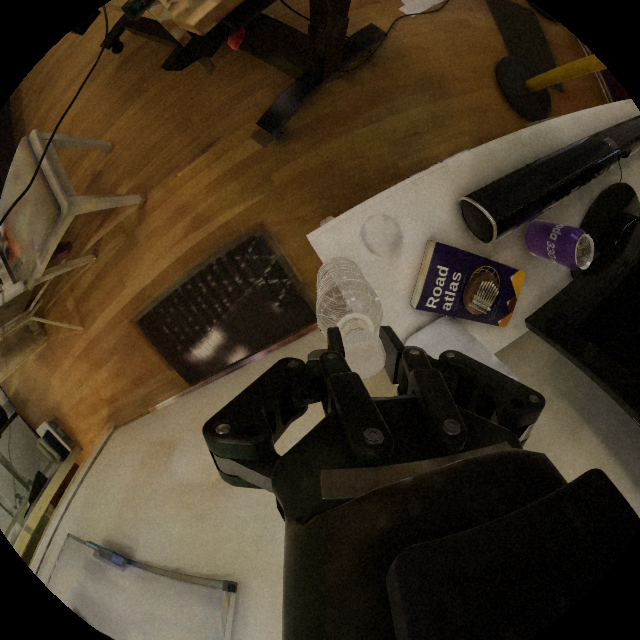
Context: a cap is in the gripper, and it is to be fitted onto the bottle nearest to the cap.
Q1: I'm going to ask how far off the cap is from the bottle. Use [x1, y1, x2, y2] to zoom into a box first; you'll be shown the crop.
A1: [260, 250, 400, 390]
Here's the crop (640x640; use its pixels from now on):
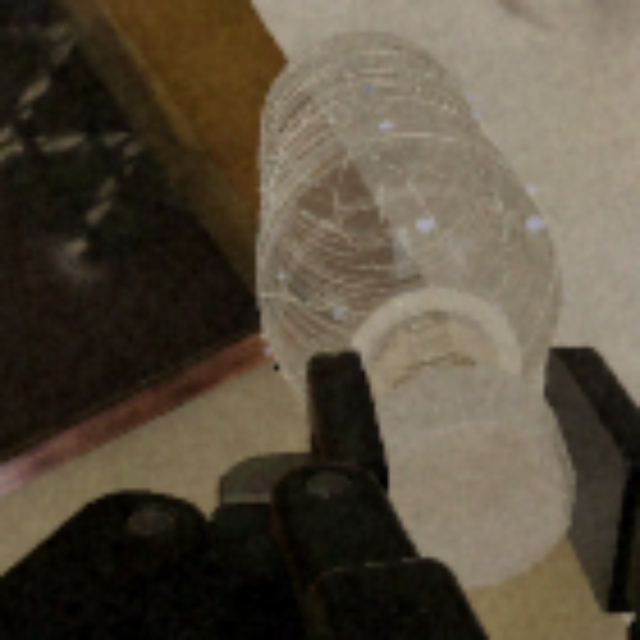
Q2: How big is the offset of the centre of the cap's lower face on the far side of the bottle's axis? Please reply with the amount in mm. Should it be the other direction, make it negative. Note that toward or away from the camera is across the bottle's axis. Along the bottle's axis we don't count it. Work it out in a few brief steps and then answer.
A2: Leading end at (457, 452), bottle at (443, 406)
Gap along the axis ≈ 34.1 mm
Pushed straight on, it lands at (428, 347)
Its miss has a component of 61.3 px to the near side
Scale that way ≈ 5.29 px/mm
Offset = 61.3 / 5.29 = 11.6 mm
Answer: -11.6
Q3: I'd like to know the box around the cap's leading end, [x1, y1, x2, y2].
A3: [353, 363, 558, 532]
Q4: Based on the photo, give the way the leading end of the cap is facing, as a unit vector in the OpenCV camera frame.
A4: [-0.02, -0.50, 0.87]
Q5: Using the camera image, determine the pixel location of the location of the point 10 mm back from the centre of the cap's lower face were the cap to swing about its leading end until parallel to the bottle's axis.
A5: (467, 490)
